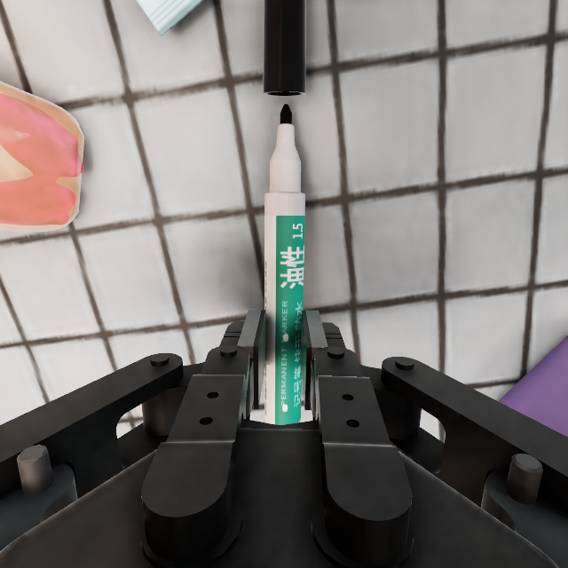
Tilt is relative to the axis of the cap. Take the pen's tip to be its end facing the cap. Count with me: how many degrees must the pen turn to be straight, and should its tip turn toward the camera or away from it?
10 degrees, toward the camera.
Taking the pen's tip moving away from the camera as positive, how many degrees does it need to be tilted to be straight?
-10°
